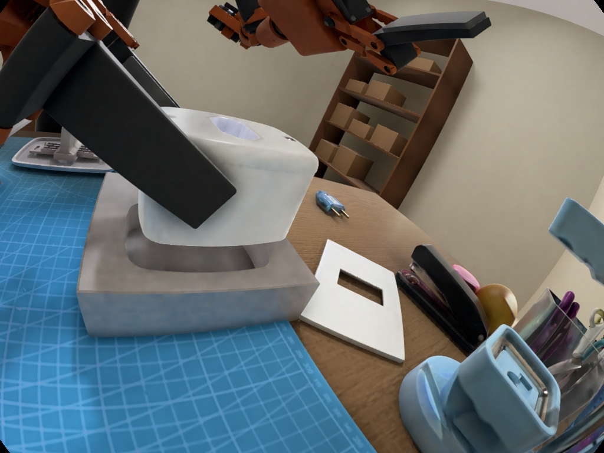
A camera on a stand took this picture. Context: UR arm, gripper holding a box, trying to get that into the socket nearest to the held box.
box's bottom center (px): [211, 211]
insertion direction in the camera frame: [-0.40, 0.82, 0.42]
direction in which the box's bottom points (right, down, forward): [-0.36, 0.81, 0.46]
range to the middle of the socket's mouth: 14.7 cm
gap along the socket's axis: 15.0 mm
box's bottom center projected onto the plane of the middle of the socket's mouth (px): [205, 233]
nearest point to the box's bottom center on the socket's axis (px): [201, 210]
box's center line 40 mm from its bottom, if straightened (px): [233, 141]
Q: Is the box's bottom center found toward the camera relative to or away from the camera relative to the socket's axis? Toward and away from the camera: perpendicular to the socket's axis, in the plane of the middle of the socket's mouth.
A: away
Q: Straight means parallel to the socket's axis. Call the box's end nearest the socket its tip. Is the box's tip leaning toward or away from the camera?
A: It's leaning away from the camera.
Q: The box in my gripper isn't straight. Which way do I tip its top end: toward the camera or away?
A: Away from the camera.
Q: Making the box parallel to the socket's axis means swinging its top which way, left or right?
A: right
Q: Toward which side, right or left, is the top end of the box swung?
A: left
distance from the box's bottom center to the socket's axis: 5.4 mm
